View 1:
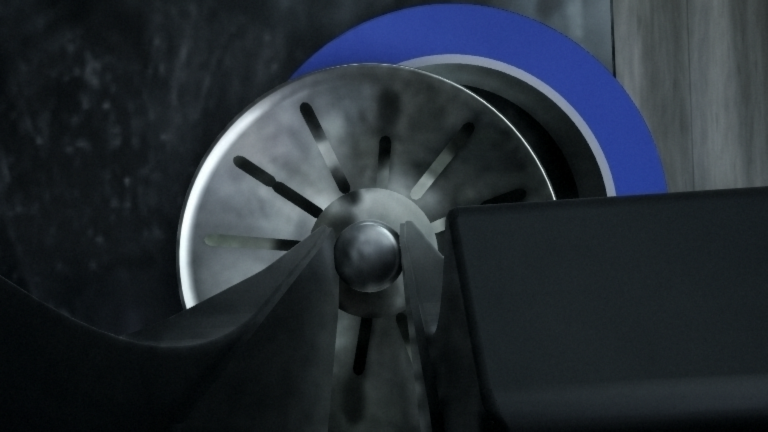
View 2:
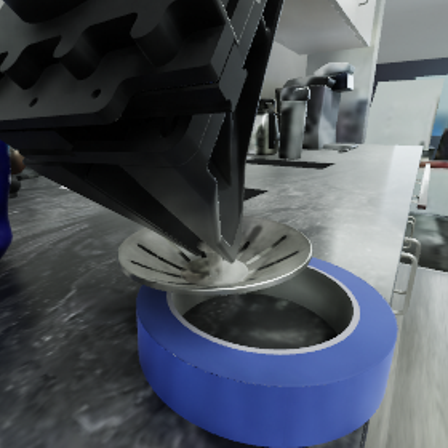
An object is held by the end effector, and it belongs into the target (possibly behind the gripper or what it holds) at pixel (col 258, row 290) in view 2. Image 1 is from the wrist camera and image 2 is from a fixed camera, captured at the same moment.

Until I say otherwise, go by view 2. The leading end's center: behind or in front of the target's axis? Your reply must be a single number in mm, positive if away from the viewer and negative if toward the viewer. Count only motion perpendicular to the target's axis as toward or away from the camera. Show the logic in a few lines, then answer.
Leading end at (214, 274), target at (258, 290)
Gap along the axis ≈ 5.0 mm
Pushed straight in, it lands at (214, 284)
Its miss has a component of 3.6 px away from the viewer
Scale that way ≈ 1.07 px/mm
Offset = 3.6 / 1.07 = 3.4 mm
Answer: 3.4
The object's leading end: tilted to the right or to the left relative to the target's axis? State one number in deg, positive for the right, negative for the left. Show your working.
Leading end at (214, 274)
10 mm back along its center line: (213, 254)
If it were straight, that would be at (214, 254)
The difference has a component of 1.0 px to the left
At about 2.23 px/mm, that's 1.0 / 2.23 = 0.4 mm
Its tail end leans asin(0.4 / 10) = 2° that way, so its leading end points to the right
Answer: 2
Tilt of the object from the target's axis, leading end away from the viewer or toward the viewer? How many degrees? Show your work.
If it were straight, the object would be seen about 64° from end-on
It's seen about 62° from end-on
Its tail end leans 64 - 62 = 2° toward the viewer, so its leading end points away from the viewer
Answer: Away, 2 degrees
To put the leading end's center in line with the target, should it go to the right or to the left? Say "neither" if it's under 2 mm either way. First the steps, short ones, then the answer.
Leading end at (214, 274), target at (258, 290)
Gap along the axis ≈ 5.0 mm
Pushed straight in, it lands at (214, 284)
Its miss has a component of 44.5 px to the left
Scale that way ≈ 2.22 px/mm
Offset = 44.5 / 2.22 = 20.0 mm
Answer: Right
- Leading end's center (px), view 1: (372, 251)
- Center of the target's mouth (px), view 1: (451, 221)
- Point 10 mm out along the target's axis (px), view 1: (455, 222)
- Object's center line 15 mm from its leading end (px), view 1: (368, 258)
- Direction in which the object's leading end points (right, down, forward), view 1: [0.03, -0.05, 1.00]
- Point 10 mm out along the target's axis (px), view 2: (259, 270)
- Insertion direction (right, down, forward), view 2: [0.00, 0.96, 0.28]
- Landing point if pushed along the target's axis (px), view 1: (372, 250)
